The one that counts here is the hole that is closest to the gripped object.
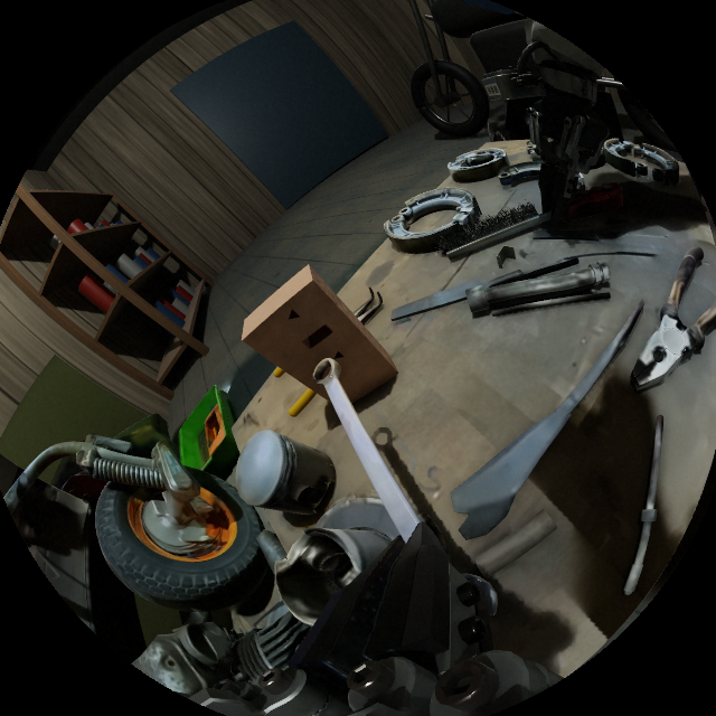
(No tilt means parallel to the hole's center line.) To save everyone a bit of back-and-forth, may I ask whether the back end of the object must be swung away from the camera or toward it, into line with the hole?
Away

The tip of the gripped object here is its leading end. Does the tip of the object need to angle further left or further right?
Further right
